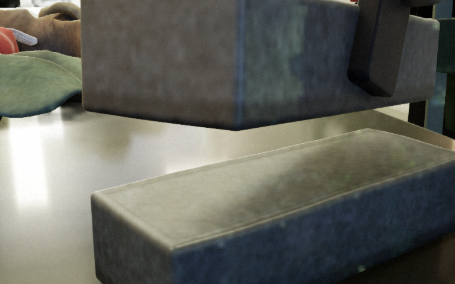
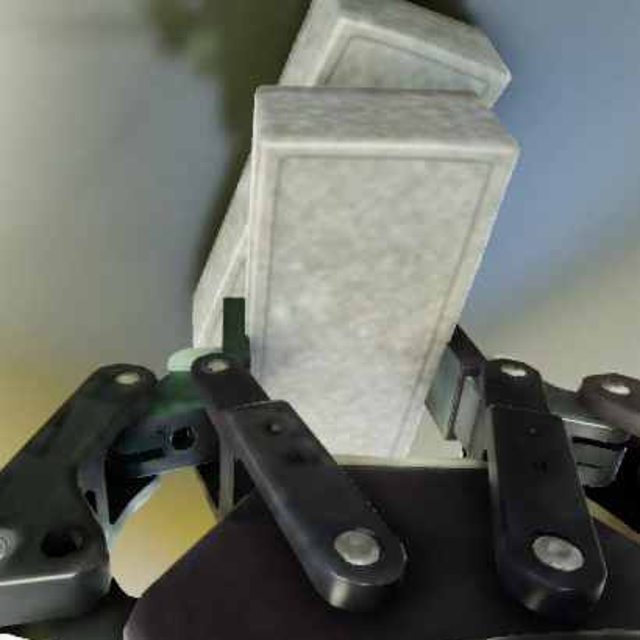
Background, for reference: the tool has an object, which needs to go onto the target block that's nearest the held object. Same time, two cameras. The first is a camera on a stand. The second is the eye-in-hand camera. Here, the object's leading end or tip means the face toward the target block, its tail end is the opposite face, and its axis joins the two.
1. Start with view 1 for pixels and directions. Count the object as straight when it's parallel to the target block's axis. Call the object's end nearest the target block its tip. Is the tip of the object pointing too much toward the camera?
Yes
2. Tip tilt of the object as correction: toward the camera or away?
As correction, the tip should be tilted 6° away from the camera.
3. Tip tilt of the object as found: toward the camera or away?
As found, the tip is tilted 6° toward the camera.
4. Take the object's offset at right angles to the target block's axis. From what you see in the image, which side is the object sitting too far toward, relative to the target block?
The left
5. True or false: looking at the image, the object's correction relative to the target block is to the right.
True
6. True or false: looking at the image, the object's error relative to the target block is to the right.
False
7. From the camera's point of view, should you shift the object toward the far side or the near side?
The far side
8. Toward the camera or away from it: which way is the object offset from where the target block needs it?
Toward
